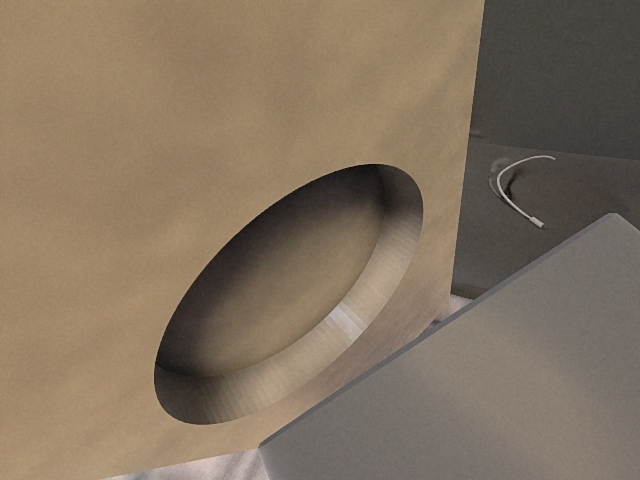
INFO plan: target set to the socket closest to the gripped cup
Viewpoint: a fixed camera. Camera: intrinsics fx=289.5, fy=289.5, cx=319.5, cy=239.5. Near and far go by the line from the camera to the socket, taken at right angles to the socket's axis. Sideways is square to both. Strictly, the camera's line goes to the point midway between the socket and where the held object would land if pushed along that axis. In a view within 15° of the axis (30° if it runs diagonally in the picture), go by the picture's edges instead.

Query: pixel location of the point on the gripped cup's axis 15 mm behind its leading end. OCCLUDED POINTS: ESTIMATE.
[476, 411]

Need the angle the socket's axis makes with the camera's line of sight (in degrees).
65°

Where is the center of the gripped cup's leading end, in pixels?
[423, 336]

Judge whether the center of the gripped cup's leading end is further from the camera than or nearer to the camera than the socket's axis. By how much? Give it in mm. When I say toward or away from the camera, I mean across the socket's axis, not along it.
0 mm

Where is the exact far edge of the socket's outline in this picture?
[359, 335]

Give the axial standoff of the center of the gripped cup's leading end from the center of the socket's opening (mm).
21 mm

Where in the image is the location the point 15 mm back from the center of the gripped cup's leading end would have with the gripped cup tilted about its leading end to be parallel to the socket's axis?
[493, 399]

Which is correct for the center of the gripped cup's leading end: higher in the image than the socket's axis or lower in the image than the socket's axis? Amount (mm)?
higher, 11 mm

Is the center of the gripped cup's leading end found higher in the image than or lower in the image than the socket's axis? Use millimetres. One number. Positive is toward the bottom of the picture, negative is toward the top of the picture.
-11

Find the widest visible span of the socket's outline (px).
338 px

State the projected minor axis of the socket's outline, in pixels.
159 px

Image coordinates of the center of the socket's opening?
[322, 308]

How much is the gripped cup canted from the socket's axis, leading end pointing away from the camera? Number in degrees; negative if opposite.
-9

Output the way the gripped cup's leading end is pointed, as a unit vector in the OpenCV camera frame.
[-0.49, -0.75, 0.44]

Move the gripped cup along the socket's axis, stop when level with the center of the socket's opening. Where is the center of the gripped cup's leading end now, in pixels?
[353, 275]

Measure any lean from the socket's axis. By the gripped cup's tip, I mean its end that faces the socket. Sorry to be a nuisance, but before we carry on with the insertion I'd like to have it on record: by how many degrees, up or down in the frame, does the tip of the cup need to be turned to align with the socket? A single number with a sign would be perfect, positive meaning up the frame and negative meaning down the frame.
-13°

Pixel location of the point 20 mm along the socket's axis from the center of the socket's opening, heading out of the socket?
[383, 375]
